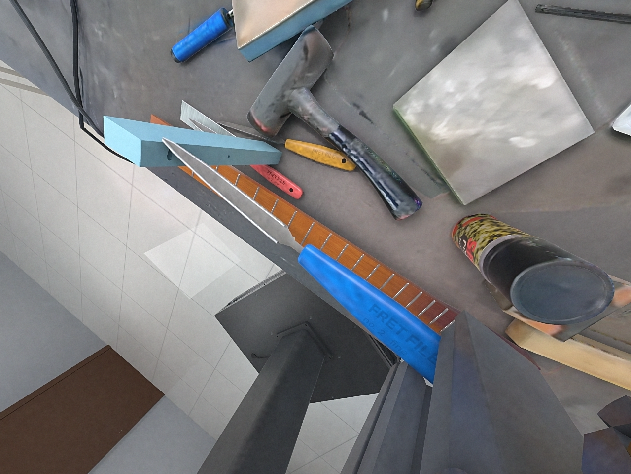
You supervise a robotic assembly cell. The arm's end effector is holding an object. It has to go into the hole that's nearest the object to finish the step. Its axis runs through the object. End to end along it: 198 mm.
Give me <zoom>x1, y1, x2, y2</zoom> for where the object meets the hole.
<zoom>130, 80, 230, 180</zoom>
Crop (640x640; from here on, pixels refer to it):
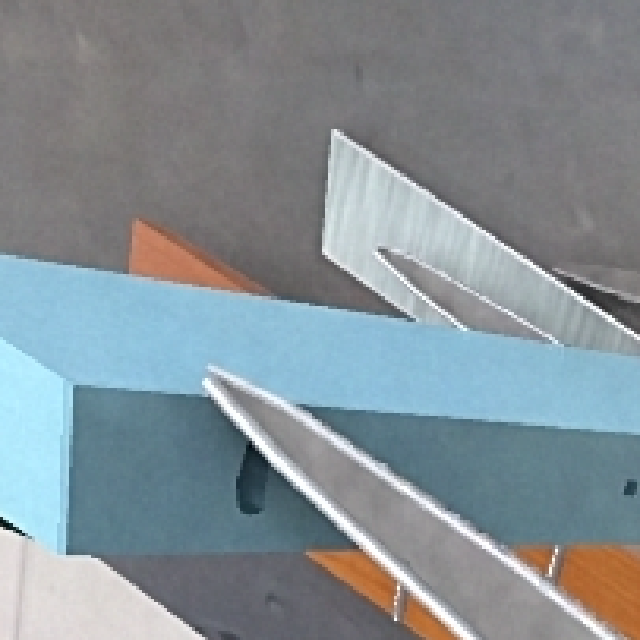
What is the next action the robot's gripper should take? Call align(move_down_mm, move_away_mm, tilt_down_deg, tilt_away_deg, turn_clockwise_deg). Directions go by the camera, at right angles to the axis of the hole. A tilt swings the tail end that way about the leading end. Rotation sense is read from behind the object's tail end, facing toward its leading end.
align(5.7, 9.4, -5, 8, 0)
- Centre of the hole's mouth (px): (252, 474)
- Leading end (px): (211, 378)
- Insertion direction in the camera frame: [-0.84, -0.53, 0.12]
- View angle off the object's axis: 33 degrees
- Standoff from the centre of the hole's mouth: 1 mm
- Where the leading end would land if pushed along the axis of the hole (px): (204, 373)
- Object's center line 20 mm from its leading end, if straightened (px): (376, 483)
